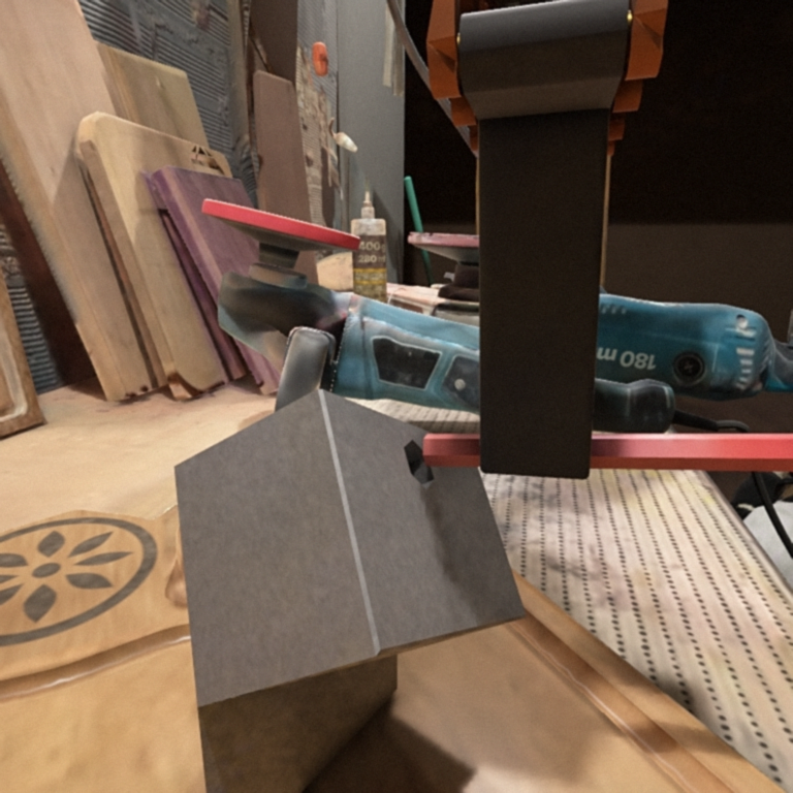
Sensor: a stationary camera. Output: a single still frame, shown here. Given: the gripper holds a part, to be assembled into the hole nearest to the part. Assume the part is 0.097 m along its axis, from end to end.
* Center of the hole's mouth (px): [419, 463]
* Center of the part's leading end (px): [426, 450]
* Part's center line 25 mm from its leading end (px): [537, 450]
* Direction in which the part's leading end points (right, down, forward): [-0.96, 0.02, 0.27]
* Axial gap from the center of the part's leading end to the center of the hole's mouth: 2.1 mm
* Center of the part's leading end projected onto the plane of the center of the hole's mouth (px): [418, 453]
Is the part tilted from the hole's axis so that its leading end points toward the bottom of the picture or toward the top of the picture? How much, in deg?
23.4° up
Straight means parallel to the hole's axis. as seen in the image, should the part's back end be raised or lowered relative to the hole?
it should be raised.
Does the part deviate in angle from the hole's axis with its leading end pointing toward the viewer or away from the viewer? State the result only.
Toward
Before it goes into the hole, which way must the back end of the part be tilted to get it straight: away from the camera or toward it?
The back end must be tilted 9.2° toward the camera.
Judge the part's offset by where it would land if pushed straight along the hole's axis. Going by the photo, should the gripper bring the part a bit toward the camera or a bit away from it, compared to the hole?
A bit toward the camera, 2.2 mm.
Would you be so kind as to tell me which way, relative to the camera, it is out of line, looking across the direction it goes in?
Away from the camera
